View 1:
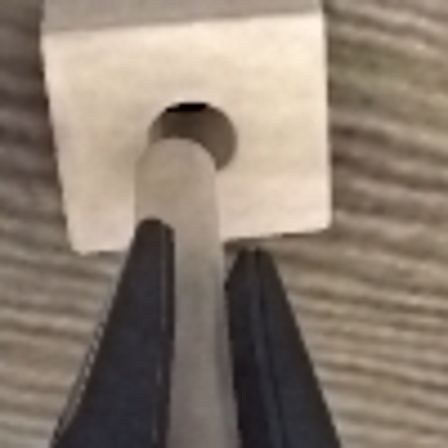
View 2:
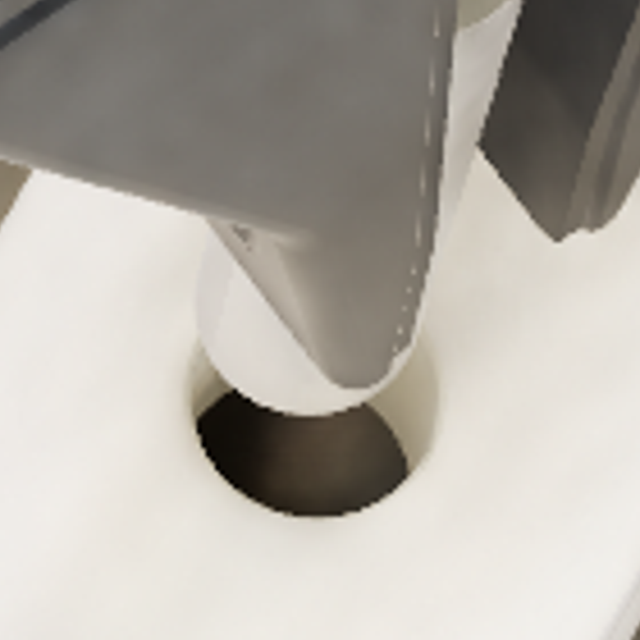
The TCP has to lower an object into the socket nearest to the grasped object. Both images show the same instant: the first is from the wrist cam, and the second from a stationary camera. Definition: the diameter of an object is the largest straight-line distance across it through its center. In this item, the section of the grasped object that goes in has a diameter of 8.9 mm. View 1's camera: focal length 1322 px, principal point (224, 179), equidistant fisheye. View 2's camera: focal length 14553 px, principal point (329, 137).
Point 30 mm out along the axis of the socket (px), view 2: (368, 175)
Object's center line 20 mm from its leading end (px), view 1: (180, 281)
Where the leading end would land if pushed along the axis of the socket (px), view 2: (302, 327)
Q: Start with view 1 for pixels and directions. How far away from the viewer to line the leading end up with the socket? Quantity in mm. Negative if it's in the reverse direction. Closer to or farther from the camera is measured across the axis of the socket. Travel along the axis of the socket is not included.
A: -1.8
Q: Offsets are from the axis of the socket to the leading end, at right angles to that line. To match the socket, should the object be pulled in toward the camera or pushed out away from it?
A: Pulled in
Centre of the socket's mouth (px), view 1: (191, 142)
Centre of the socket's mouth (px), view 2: (315, 393)
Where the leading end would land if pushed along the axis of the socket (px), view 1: (174, 157)
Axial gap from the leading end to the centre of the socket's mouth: 2.5 mm
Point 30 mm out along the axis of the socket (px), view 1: (207, 313)
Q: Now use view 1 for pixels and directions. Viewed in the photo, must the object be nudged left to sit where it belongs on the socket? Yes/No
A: No
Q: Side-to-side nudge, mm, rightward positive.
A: 2.0 mm
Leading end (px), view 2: (306, 309)
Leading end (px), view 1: (175, 169)
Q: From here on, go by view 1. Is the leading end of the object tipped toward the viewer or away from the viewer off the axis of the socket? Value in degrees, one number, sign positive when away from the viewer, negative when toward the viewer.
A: 0
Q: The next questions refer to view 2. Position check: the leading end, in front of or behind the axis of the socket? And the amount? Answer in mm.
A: 2.5 mm behind
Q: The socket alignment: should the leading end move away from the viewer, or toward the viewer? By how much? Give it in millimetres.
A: 2.5 mm toward
